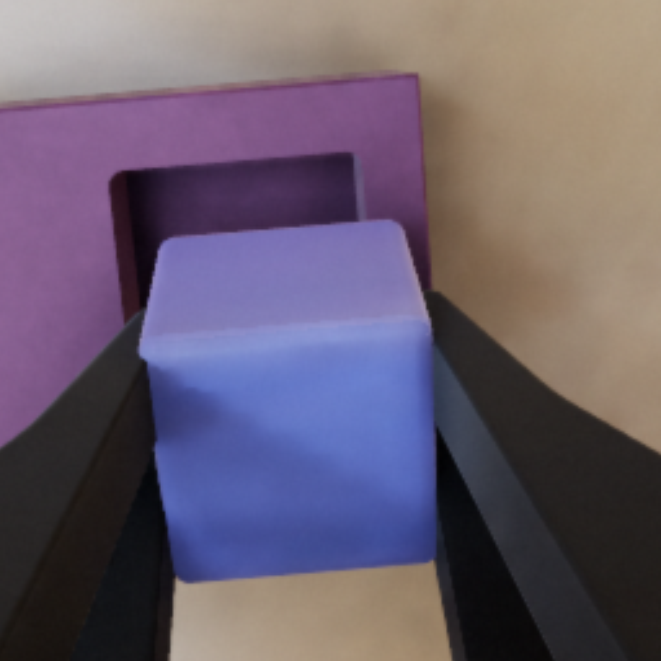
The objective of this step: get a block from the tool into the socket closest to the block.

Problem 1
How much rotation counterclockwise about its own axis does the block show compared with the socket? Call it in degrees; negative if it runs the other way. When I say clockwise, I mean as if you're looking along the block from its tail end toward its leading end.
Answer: 0
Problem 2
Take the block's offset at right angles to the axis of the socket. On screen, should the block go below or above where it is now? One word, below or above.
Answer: above
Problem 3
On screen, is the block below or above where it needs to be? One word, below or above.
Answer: below
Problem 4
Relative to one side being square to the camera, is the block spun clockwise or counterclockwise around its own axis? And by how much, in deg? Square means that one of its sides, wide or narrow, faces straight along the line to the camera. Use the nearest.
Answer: 2° counterclockwise
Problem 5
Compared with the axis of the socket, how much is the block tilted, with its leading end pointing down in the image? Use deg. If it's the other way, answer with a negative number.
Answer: -15
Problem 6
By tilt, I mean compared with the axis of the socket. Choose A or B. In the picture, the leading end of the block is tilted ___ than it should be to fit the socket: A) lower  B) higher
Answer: B
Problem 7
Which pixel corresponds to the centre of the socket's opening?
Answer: (246, 292)
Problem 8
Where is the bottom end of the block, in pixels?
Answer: (290, 336)
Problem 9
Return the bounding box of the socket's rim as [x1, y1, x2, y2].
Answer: [106, 150, 379, 428]
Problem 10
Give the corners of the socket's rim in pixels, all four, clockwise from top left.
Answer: (106, 172), (361, 150), (379, 407), (135, 428)
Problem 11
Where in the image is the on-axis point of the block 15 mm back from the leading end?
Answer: (293, 403)
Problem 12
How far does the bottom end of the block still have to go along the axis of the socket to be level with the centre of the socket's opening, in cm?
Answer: Can't tell exactly from nearly end-on: roughly 0.3 to 1.8 cm. A side view would settle it.
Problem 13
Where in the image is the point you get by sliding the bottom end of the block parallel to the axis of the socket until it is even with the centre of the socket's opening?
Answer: (289, 323)
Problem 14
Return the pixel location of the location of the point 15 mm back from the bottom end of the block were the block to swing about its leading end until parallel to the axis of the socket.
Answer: (292, 371)
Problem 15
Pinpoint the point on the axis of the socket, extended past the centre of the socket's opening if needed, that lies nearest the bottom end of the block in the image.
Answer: (245, 302)
